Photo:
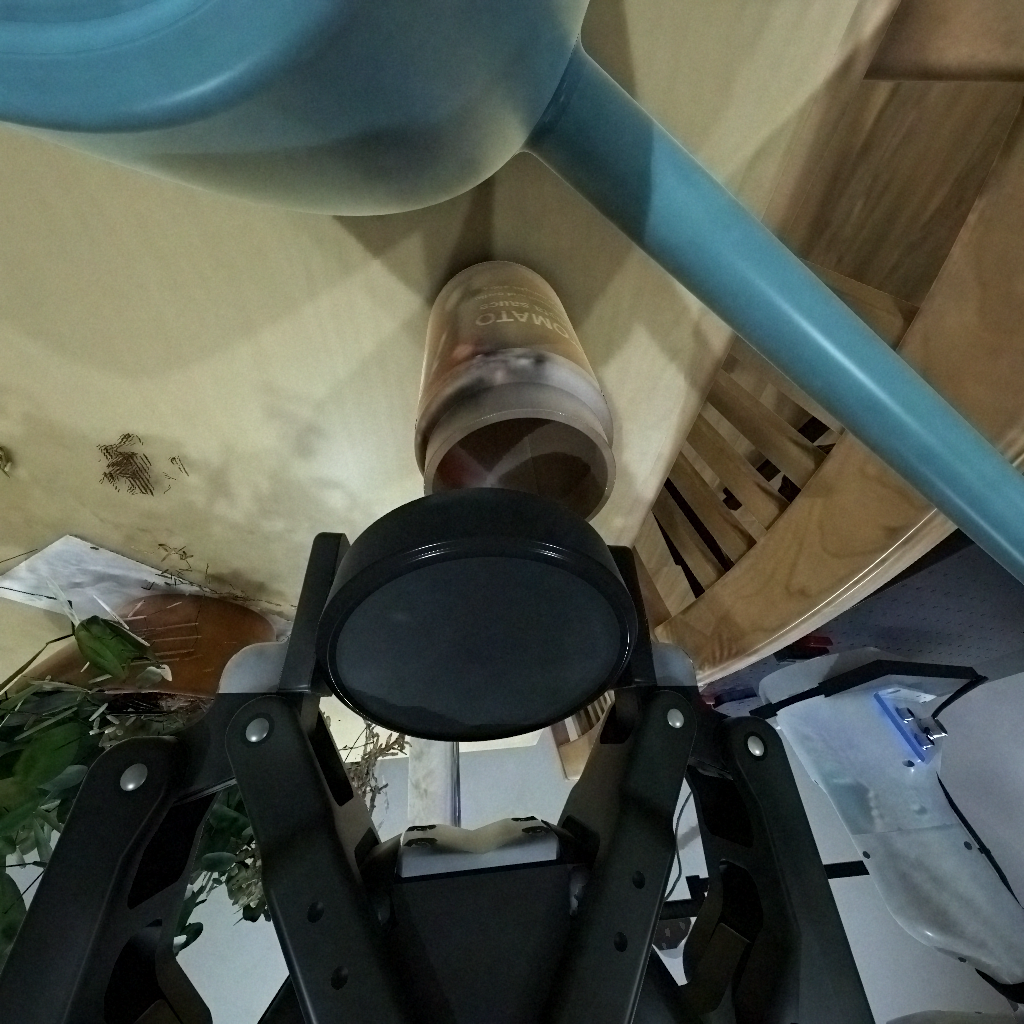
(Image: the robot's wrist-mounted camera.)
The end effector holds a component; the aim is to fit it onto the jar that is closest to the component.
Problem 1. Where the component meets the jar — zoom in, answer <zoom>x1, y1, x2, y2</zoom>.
<zoom>220, 300, 730, 810</zoom>
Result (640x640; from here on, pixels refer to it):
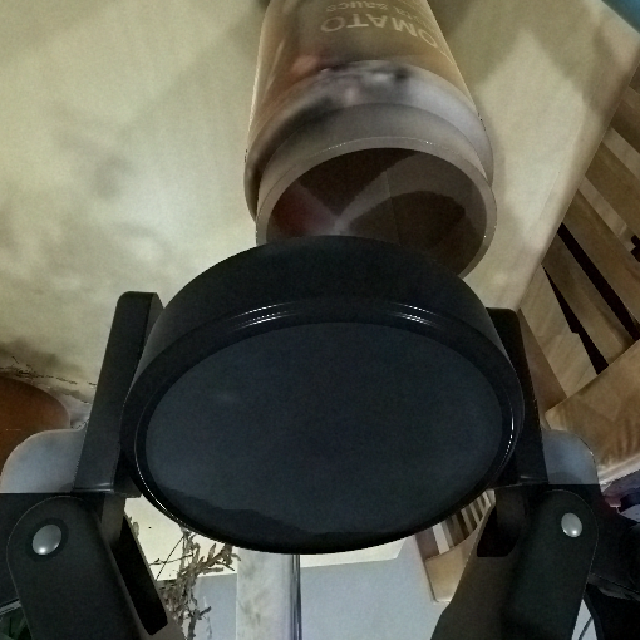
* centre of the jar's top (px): (377, 241)
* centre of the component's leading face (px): (327, 384)
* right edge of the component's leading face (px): (496, 363)
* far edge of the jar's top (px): (380, 312)
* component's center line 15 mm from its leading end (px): (330, 444)
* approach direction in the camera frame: [-0.09, -0.74, 0.67]
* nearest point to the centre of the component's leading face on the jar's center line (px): (399, 380)
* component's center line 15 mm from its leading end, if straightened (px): (330, 454)
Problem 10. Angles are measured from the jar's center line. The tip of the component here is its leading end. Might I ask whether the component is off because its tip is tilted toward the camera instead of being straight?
No
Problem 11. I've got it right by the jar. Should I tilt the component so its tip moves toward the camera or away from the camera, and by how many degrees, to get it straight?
Tip toward the camera, 14°
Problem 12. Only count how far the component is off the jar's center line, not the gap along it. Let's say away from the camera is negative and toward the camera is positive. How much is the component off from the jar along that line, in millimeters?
+1.4 mm
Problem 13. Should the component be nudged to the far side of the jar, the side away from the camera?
Yes
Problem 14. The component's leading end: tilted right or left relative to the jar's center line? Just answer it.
left
